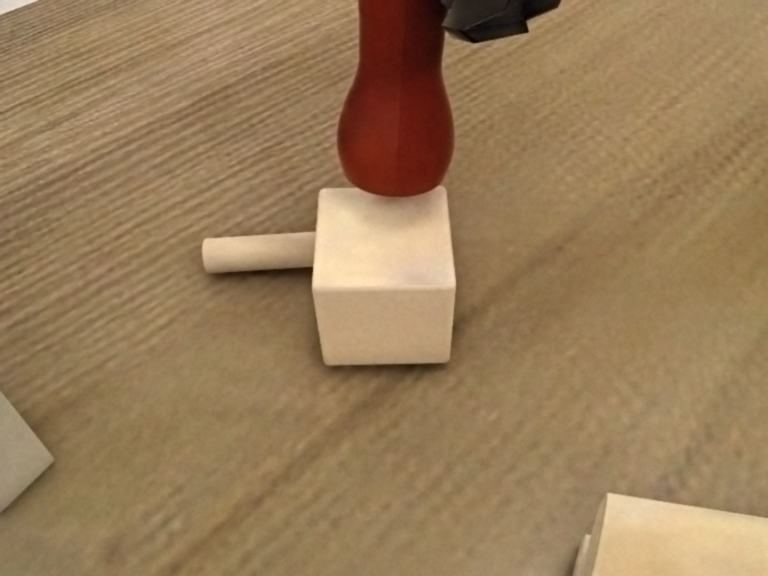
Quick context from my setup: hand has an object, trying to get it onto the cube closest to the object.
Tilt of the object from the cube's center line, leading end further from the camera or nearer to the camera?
Nearer
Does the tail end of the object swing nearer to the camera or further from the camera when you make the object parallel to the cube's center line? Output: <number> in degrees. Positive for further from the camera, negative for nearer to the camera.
-7
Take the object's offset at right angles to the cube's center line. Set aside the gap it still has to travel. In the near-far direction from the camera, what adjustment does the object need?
Move it nearer the camera.
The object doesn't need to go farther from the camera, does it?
No, it doesn't.
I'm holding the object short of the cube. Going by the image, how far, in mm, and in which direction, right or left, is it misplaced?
2.7 mm, right
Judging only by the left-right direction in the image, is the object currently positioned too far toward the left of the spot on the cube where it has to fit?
No
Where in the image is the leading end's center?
(393, 169)
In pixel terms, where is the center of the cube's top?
(383, 230)
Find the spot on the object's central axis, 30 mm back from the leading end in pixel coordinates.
(402, 31)
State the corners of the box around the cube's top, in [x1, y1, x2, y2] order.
[310, 182, 456, 285]
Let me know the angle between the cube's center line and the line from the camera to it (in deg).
46°
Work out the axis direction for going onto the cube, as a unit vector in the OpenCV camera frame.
[0.02, 0.66, 0.75]
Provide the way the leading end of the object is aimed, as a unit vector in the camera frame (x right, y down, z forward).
[-0.04, 0.75, 0.66]
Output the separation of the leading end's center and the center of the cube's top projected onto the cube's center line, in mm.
6.6 mm
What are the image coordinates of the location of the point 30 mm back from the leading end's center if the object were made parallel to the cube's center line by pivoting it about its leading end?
(391, 40)
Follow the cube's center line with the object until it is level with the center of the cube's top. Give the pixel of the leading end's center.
(394, 193)
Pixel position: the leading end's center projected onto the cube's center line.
(382, 206)
